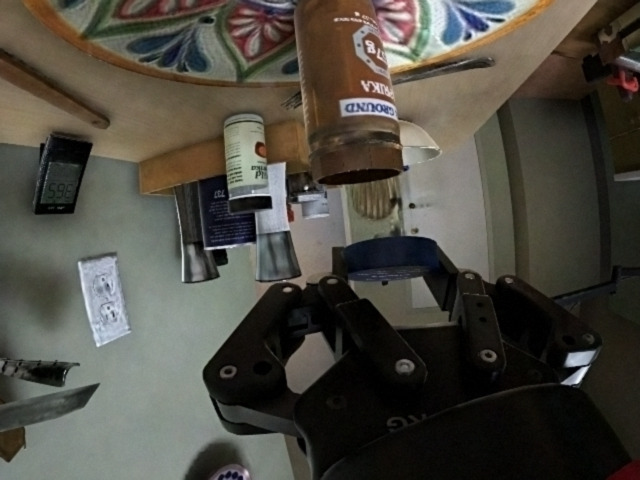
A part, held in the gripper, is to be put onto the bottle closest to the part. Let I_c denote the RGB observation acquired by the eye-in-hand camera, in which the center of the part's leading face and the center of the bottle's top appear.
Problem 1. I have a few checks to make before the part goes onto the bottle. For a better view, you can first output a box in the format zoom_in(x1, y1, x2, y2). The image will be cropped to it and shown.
zoom_in(280, 120, 490, 330)
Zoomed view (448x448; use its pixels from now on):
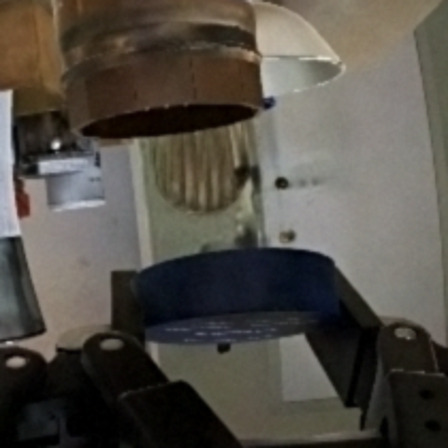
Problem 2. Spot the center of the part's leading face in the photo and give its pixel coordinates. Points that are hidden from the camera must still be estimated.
[233, 276]
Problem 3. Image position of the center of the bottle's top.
[168, 124]
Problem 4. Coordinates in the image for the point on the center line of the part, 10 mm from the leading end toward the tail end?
[236, 316]
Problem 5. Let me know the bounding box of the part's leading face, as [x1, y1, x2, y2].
[130, 247, 335, 297]
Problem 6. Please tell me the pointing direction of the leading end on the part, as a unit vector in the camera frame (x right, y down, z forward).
[-0.03, -0.96, 0.27]
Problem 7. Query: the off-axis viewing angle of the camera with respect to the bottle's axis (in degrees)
82
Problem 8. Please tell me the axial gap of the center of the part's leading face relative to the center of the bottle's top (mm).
37.3
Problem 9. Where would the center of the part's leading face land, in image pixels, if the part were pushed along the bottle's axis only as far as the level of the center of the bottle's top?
[216, 125]
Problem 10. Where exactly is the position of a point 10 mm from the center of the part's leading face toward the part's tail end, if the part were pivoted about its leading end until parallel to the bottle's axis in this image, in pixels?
[236, 316]
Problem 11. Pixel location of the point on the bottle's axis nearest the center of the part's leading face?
[186, 286]
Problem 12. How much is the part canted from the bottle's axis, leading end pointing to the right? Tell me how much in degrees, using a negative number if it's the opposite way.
1
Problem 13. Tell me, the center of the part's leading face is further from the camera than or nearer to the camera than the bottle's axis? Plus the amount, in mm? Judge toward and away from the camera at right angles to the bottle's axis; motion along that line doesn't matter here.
Unclear from this view: probably between 6.0 mm further and 21.0 mm further. A closer look or another angle would help.
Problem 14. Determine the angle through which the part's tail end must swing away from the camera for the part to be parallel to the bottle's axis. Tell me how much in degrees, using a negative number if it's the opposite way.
19
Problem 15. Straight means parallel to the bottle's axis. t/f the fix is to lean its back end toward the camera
false
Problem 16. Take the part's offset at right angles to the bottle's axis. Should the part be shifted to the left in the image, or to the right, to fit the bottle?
It should be shifted to the left.
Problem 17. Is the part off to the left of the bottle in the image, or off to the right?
It's off to the right.
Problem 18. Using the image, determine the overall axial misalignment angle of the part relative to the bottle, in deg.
19
